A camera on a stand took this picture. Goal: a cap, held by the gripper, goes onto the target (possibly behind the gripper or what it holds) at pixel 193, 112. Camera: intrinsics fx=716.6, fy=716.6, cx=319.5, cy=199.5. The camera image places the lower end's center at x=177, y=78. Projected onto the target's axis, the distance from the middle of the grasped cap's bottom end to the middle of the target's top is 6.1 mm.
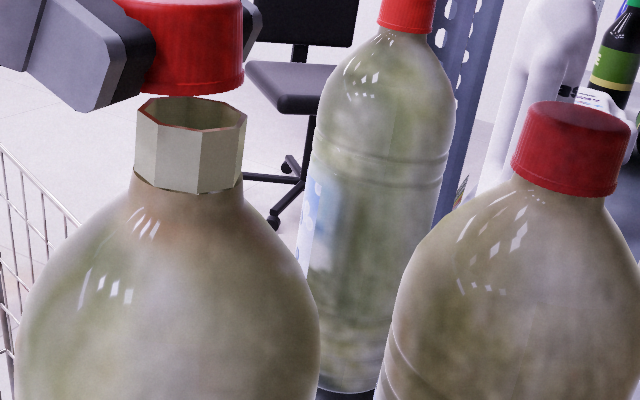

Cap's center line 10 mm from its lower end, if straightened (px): x=180, y=36
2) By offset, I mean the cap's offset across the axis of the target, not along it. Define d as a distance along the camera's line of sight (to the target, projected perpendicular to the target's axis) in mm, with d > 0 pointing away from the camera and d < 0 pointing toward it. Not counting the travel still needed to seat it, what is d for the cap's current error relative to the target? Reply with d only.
5
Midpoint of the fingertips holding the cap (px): x=193, y=65
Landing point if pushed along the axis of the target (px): x=175, y=103
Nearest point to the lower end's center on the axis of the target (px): x=195, y=87
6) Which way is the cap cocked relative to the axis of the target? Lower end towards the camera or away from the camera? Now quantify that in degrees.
2 degrees towards
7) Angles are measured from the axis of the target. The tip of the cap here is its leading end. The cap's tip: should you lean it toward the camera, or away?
away
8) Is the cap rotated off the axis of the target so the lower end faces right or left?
Right
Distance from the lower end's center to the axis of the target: 7 mm
